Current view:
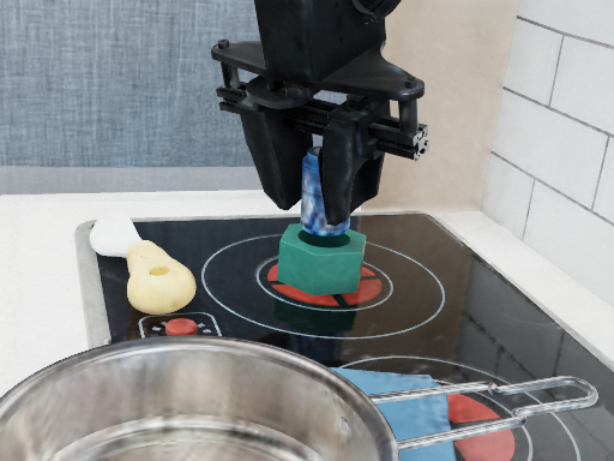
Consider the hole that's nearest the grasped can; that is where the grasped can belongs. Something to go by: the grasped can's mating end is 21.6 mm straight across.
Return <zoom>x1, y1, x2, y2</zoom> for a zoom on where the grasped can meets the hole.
<zoom>260, 180, 380, 300</zoom>
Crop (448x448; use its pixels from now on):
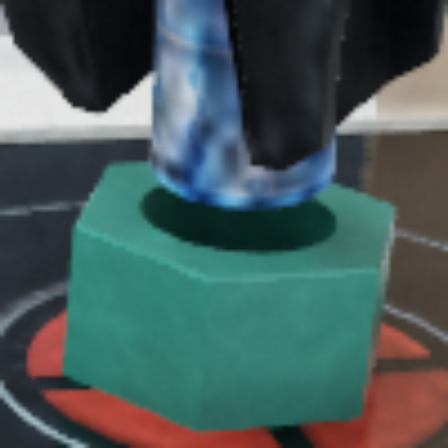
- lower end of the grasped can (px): (241, 174)
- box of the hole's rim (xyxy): [140, 177, 337, 253]
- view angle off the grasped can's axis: 67°
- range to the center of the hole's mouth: 36.2 cm
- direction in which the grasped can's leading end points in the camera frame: [-0.04, 0.92, 0.39]
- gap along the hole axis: 5.0 mm
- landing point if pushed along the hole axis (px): (237, 214)
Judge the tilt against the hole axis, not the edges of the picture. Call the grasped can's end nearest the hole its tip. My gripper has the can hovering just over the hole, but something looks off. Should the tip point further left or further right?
Further left.
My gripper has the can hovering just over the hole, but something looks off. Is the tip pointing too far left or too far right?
Too far right.
